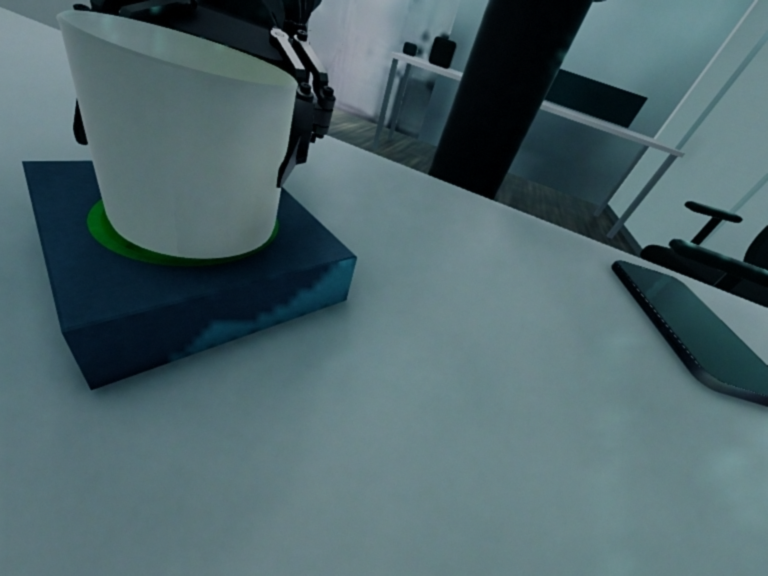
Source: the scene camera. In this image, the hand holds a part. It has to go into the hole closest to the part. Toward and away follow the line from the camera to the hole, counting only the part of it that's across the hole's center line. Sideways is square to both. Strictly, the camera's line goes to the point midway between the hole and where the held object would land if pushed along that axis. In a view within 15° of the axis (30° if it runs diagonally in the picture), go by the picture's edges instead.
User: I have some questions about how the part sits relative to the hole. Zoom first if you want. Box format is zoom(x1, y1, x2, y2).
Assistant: zoom(0, 0, 420, 420)
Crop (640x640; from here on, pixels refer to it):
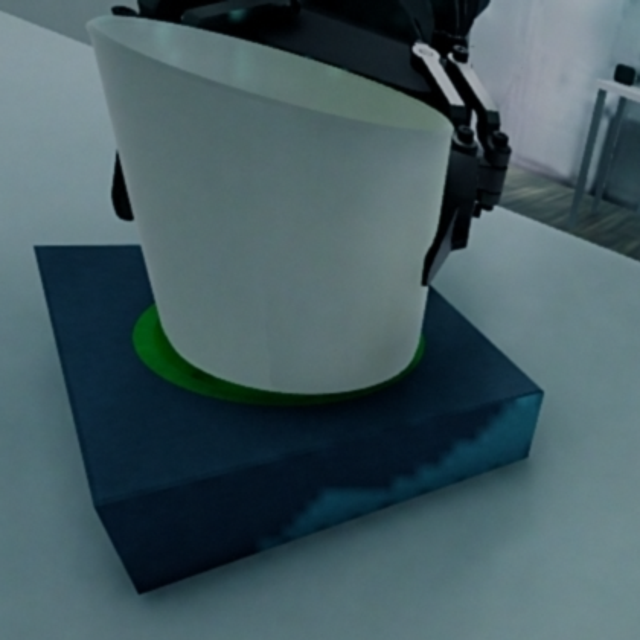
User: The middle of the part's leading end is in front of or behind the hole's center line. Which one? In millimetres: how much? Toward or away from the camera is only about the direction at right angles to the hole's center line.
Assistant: 6.7 mm in front
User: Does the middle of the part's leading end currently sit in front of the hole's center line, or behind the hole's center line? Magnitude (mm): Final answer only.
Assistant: 6.7 mm in front
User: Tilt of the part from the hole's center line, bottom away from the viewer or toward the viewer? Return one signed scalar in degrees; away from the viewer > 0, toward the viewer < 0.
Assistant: 0
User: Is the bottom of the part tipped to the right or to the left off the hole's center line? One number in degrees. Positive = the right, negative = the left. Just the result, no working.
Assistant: -3
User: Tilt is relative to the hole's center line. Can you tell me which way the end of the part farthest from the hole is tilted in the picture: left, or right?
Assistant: Right
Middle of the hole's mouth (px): (295, 330)
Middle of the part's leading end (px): (304, 334)
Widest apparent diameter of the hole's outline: 256 px
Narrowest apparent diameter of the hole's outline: 114 px
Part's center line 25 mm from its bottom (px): (302, 266)
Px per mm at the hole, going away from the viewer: 1.4
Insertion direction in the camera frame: [-0.26, 0.75, 0.61]
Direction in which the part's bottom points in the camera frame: [-0.30, 0.76, 0.57]
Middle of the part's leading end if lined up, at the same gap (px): (294, 324)
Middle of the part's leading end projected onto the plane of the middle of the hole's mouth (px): (304, 340)
